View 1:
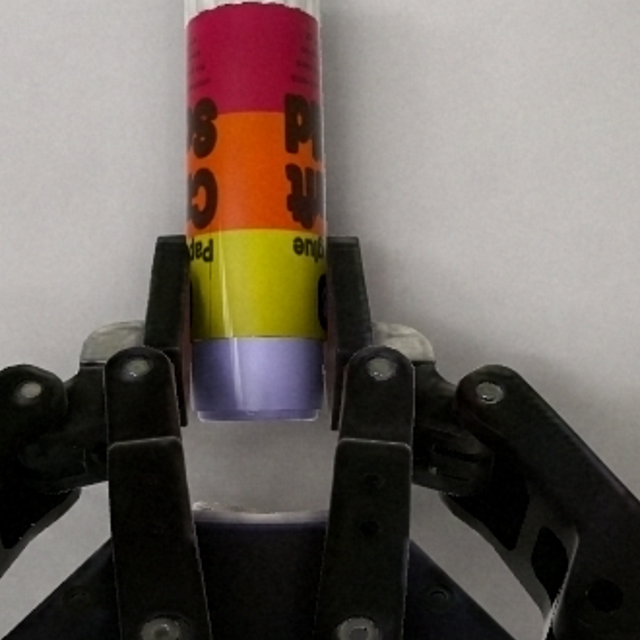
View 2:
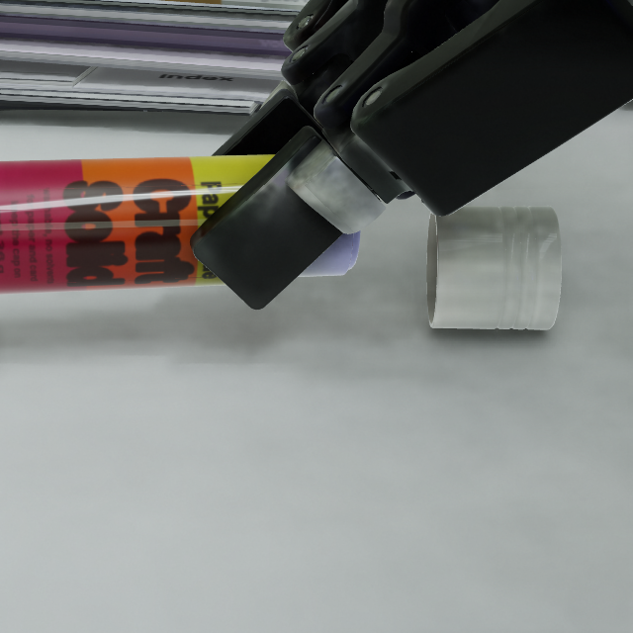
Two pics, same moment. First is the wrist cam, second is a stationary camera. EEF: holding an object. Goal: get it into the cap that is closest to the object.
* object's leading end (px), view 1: [258, 420]
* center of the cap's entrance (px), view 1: [259, 514]
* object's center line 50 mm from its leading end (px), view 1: [255, 180]
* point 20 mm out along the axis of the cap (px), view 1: [275, 424]
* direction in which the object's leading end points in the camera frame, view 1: [0.01, 0.99, -0.12]
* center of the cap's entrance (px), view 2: [431, 266]
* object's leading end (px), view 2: [349, 216]
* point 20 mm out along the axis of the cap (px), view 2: [347, 266]
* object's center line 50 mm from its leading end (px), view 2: [131, 223]
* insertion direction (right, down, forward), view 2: [1.00, 0.01, 0.01]
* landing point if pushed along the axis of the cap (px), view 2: [435, 217]
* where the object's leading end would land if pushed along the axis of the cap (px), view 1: [241, 515]

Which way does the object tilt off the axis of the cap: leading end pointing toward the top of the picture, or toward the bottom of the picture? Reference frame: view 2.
up

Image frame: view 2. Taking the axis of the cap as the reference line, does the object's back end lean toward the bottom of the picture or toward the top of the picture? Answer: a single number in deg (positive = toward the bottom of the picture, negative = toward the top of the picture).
2

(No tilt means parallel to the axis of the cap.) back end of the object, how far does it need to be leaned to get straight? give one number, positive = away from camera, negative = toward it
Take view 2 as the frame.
+11°

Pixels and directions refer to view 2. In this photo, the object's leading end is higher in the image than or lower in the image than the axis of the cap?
higher

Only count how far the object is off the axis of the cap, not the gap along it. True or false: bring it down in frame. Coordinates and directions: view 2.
True

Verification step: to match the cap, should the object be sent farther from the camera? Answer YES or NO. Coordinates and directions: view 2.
YES

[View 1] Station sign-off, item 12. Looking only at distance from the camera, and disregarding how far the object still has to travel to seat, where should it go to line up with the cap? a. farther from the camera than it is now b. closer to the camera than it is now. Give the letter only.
a

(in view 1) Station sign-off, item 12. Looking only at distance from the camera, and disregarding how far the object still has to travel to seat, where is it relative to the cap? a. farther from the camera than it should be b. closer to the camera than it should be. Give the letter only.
b

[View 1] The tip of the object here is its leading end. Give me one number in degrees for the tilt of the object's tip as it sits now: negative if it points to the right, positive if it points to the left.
-11°

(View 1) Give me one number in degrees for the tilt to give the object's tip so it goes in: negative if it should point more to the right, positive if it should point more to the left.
+11°
